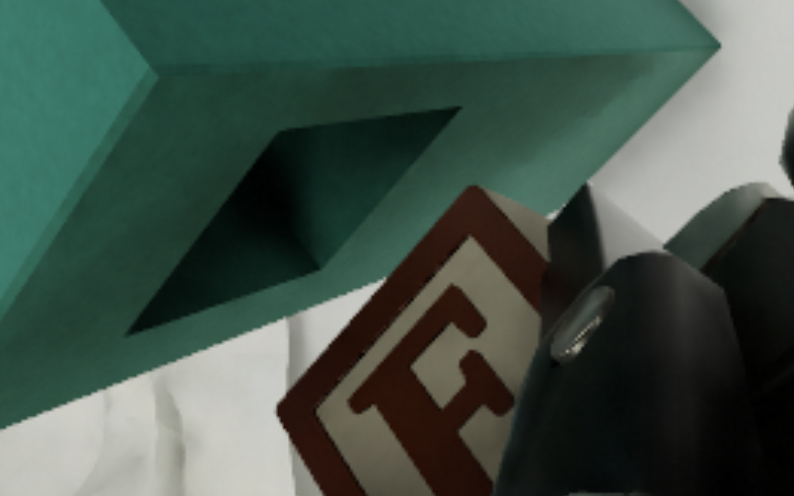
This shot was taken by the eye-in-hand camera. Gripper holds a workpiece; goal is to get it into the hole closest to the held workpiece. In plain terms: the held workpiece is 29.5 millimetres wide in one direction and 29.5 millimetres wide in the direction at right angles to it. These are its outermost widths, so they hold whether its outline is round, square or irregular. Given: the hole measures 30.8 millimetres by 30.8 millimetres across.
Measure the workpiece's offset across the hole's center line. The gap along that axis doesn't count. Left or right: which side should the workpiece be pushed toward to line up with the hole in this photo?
left

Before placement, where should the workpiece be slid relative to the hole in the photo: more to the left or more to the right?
It should be slid more to the left.

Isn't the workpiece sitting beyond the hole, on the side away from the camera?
Yes

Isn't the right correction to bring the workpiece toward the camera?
Yes

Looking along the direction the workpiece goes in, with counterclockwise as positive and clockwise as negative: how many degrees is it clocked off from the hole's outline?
-15°

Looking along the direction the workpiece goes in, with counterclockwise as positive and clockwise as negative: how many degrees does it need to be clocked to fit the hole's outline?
15°

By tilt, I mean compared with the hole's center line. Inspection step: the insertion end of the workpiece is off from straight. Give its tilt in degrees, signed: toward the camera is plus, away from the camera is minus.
-19°

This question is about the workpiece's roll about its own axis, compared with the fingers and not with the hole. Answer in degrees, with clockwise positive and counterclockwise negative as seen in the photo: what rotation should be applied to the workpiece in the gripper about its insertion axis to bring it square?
-2°

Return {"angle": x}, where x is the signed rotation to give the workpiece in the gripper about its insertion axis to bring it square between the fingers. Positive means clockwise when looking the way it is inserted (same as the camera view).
{"angle": -2}
